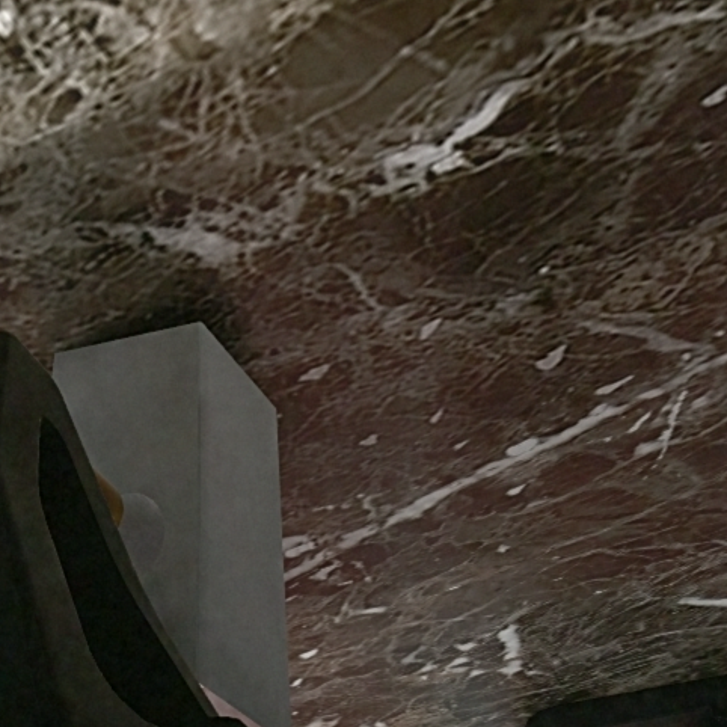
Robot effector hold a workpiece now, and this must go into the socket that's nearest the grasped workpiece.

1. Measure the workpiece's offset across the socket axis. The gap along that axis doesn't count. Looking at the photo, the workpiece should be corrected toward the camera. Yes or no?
No
